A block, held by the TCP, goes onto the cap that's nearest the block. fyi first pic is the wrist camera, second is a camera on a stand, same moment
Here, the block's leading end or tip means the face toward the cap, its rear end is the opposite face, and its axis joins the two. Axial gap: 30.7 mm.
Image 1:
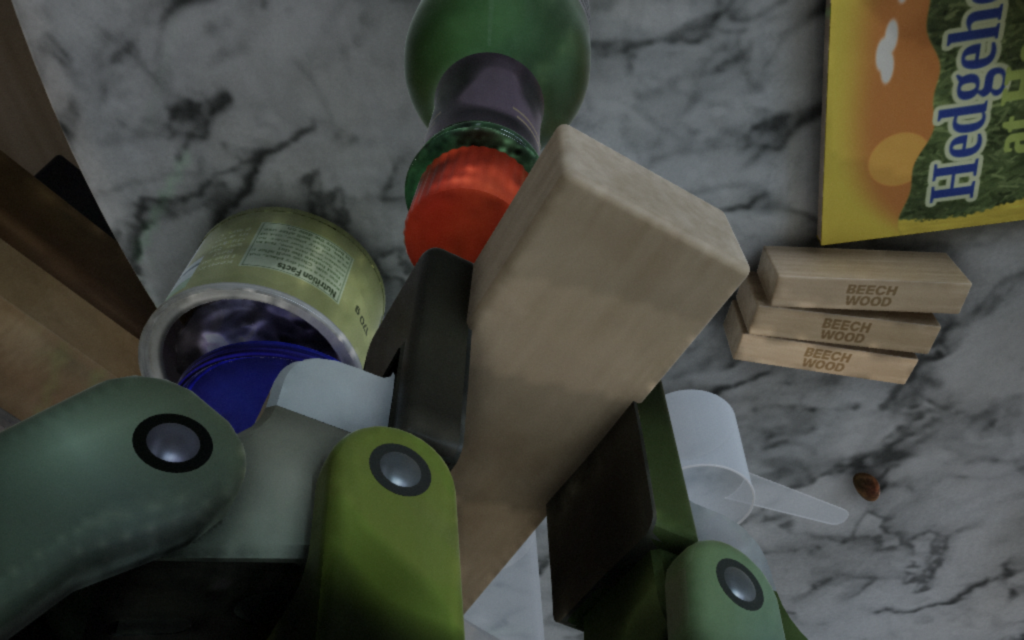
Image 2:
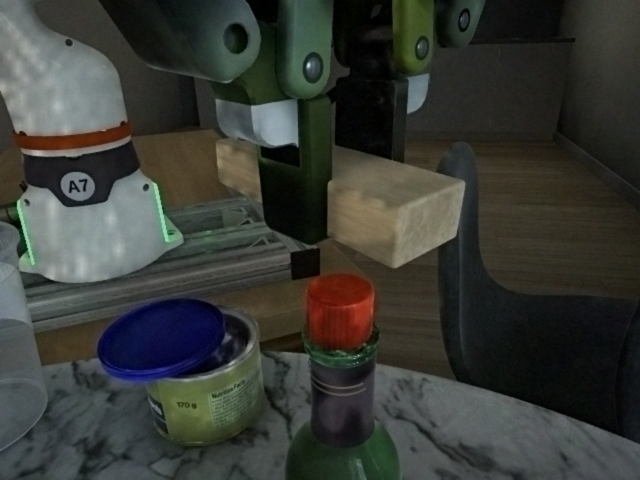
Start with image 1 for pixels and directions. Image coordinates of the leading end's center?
(502, 373)
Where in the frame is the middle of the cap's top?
(468, 245)
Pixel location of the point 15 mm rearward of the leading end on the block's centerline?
(501, 443)
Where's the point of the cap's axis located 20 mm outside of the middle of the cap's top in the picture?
(458, 312)
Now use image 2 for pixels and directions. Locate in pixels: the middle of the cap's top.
(340, 288)
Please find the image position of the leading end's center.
(323, 209)
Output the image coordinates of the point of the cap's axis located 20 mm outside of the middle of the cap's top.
(339, 233)
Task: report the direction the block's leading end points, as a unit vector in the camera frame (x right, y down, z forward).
[0.01, 0.89, 0.46]
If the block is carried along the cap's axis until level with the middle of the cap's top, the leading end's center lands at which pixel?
(325, 297)
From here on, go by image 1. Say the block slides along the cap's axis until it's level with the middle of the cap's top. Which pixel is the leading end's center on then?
(510, 260)
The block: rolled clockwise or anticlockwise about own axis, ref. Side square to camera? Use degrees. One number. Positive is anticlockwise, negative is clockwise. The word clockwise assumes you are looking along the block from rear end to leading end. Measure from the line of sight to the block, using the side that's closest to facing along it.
-28
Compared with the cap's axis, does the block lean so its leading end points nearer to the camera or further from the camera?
further
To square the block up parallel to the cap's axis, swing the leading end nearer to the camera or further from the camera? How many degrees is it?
nearer, 2°
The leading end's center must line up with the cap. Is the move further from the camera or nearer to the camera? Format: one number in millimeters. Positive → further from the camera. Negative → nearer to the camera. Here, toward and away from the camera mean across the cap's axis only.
-2.1
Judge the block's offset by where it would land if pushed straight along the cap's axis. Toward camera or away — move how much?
2.1 mm toward the camera.
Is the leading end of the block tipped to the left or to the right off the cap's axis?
left
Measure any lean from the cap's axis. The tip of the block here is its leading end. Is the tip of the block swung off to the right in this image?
No.
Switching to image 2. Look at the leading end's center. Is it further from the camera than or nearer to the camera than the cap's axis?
nearer
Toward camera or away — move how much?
6.0 mm away from the camera.
